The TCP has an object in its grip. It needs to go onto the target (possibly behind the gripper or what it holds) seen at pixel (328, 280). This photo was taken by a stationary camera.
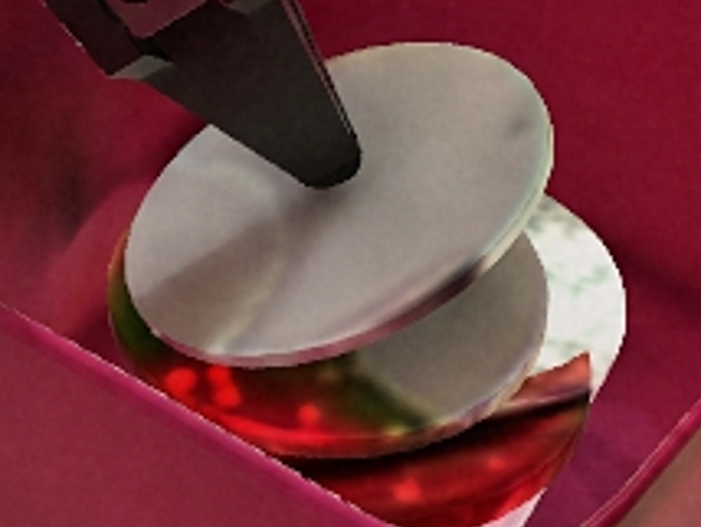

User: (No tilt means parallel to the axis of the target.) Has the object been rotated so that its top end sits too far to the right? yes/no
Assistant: no
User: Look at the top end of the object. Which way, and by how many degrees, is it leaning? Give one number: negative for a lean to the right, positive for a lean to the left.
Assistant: +24°
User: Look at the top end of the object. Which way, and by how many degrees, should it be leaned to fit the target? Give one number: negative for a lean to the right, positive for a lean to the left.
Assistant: -24°
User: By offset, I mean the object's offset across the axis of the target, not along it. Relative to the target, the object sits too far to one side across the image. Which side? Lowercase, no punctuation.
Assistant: right
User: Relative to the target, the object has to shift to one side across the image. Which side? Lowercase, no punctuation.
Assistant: left
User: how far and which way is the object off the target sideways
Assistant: 1 mm right
